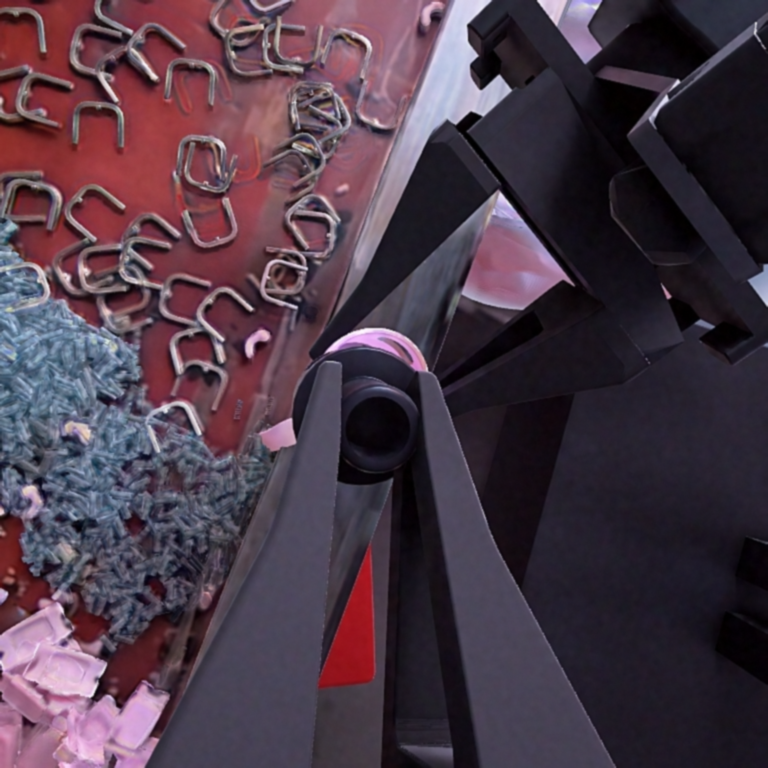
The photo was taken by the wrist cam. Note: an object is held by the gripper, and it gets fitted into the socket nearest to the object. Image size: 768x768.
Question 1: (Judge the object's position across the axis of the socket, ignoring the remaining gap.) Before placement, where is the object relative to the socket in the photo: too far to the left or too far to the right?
It's too far to the left.
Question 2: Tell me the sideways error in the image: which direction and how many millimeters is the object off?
Left, 8.8 mm
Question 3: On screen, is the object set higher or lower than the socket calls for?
lower
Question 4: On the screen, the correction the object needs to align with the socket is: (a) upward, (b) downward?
(a) upward
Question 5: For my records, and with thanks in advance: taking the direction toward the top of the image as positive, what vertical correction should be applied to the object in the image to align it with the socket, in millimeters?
+4.5 mm
